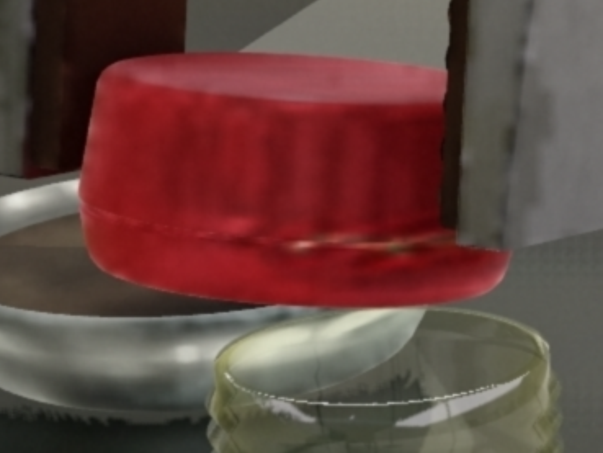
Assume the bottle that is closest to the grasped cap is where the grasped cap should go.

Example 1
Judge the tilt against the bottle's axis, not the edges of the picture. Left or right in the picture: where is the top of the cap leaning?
Right
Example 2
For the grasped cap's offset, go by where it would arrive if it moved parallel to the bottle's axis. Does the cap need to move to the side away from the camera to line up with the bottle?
No
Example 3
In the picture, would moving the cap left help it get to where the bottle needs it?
No
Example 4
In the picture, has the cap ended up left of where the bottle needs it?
Yes
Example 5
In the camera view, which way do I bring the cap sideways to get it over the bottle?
To the right
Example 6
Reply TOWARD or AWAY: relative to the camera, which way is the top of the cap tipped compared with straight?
AWAY
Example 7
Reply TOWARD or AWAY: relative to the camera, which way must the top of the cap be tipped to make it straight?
TOWARD
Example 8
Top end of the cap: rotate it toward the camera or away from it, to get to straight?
Toward
